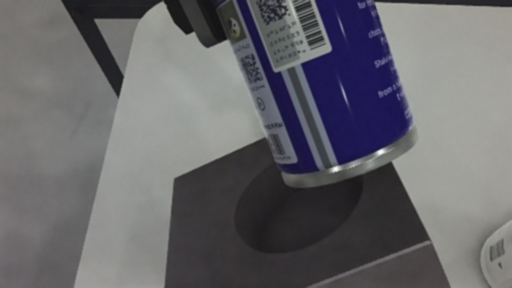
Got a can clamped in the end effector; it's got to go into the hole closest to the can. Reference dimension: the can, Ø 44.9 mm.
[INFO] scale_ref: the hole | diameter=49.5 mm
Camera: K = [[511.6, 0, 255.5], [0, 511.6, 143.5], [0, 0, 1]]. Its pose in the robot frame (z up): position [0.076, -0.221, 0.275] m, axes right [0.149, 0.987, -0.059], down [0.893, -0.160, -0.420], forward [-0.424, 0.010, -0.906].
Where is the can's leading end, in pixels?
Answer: (350, 158)
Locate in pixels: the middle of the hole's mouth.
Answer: (296, 196)
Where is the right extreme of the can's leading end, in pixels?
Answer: (416, 133)
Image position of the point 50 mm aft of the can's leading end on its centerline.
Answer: (294, 7)
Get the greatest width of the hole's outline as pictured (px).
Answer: 140 px
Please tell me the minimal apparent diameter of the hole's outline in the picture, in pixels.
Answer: 90 px
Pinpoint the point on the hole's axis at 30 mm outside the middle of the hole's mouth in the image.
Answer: (259, 134)
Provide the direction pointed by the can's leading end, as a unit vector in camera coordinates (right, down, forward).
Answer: [0.36, 0.92, 0.15]
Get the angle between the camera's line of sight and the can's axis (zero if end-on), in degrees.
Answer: 76 degrees
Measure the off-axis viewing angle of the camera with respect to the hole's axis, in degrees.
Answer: 50 degrees
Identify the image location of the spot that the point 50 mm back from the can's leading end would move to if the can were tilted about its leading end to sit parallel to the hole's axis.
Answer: (285, 26)
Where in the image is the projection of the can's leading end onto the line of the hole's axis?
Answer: (280, 170)
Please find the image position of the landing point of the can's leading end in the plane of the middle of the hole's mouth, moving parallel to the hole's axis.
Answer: (363, 185)
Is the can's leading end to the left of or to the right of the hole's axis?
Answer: Right
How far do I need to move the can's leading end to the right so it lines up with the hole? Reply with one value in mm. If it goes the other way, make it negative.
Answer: -21.9
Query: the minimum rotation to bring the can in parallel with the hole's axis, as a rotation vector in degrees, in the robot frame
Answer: [0, 23, 9]
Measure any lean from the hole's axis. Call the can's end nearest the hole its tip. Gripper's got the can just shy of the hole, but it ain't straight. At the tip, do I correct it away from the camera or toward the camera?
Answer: Away
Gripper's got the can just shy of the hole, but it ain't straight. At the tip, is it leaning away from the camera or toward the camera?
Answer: Toward
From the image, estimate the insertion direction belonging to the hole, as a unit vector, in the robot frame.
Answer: [0.48, 0.33, -0.81]
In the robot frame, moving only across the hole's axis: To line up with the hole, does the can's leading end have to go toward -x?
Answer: Yes
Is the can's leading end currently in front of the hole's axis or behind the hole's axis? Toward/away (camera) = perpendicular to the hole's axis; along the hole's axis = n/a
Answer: In front
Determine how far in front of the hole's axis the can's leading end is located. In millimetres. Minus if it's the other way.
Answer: 11.7
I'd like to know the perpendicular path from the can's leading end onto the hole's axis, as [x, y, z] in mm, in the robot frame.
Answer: [-4.1, -21.8, -11.1]
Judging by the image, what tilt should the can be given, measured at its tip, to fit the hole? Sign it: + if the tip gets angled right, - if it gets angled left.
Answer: 8°
